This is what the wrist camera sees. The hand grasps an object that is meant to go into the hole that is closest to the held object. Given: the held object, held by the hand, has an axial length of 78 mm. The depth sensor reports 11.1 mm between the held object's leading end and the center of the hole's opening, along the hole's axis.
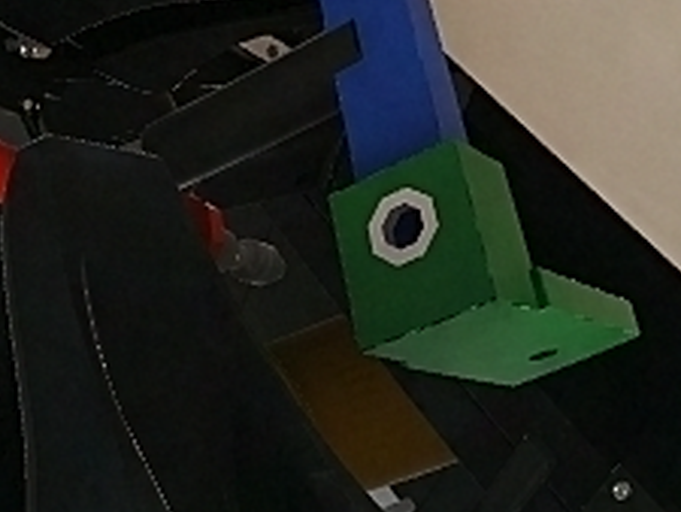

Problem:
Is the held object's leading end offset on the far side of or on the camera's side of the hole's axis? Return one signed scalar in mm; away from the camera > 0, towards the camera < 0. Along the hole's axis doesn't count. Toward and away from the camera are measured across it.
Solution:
9.9

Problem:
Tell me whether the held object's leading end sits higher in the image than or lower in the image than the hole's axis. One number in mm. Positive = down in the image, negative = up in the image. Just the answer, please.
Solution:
11.9

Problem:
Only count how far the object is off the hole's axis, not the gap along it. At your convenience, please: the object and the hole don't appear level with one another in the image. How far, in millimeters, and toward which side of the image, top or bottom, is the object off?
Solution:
Toward the bottom, 11.9 mm

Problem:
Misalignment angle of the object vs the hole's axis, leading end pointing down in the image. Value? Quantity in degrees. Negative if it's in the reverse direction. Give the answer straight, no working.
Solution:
0
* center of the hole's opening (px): (402, 226)
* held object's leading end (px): (277, 269)
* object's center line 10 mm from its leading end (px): (233, 255)
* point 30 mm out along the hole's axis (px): (280, 175)
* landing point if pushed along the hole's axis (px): (321, 283)
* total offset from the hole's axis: 15.5 mm
